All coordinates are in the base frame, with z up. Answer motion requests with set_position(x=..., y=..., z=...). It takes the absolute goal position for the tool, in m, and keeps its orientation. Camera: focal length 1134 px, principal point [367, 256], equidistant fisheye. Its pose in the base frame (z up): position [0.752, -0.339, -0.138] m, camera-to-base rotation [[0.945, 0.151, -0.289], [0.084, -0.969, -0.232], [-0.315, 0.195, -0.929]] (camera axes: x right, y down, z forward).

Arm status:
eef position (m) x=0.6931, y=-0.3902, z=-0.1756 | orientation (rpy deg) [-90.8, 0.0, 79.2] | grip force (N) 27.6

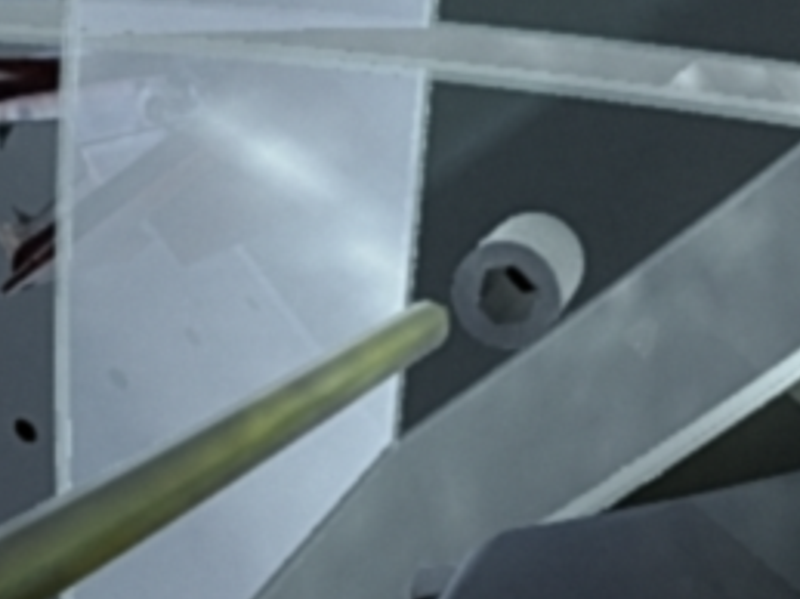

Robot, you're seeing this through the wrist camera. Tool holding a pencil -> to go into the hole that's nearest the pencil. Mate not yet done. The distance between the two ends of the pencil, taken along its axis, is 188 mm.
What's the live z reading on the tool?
-0.1756 m
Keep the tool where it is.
set_position(x=0.6931, y=-0.3902, z=-0.1756)
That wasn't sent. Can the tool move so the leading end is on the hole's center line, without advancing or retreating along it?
set_position(x=0.6966, y=-0.3949, z=-0.1756)
